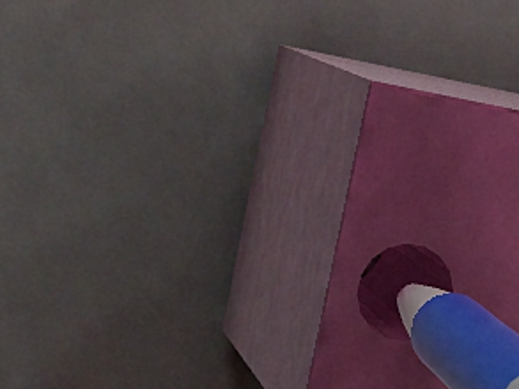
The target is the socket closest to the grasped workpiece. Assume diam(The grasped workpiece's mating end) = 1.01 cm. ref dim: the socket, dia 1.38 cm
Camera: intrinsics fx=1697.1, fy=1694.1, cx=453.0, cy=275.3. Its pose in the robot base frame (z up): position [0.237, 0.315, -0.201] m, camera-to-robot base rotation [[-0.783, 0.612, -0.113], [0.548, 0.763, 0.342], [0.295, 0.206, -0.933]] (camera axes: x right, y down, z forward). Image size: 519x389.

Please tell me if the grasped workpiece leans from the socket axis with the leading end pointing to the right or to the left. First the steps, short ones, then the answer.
Leading end at [411, 299]
30 mm back along its center line: [467, 346]
If it were straight, that would be at [479, 352]
The difference has a component of 11.2 px to the left
At about 7.86 px/mm, that's 11.2 / 7.86 = 1.4 mm
Its tail end leans asin(1.4 / 30) = 3° that way, so its leading end points to the right
Answer: Right
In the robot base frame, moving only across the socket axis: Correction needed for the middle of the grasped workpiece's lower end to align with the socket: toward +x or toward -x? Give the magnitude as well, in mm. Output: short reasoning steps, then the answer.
Move to the right ≈ 0.0 mm, along [-0.82, 0.57, 0.00]
Move toward the bottom of the picture ≈ -0.1 mm, along [0.57, 0.82, 0.00]
x: 0.0 × -0.82 + -0.1 × 0.57 = -0.1 mm
Answer: 0.1 mm -x
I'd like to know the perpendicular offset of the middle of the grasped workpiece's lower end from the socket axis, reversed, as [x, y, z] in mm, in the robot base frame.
[-0.1, -0.1, 0.0]
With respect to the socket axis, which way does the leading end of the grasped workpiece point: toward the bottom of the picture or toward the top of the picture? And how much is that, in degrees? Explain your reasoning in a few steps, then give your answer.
Leading end at [411, 299]
30 mm back along its center line: [467, 346]
If it were straight, that would be at [479, 352]
The difference has a component of 6.7 px toward the top of the picture
At about 7.94 px/mm, that's 6.7 / 7.94 = 0.8 mm
Its tail end leans asin(0.8 / 30) = 2° that way, so its leading end points toward the bottom of the picture
Answer: 2 degrees down
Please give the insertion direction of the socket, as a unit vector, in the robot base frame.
[0.00, 0.00, -1.00]
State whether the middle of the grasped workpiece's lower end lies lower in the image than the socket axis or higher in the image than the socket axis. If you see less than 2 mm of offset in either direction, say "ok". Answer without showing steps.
ok
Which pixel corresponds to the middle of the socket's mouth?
[405, 292]
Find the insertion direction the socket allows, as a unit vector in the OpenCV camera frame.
[-0.30, -0.21, 0.93]
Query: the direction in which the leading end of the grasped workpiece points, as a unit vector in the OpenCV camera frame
[-0.25, -0.18, 0.95]
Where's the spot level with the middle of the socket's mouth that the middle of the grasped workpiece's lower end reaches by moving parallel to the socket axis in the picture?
[405, 293]
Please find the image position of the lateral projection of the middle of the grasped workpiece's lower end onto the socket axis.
[412, 297]
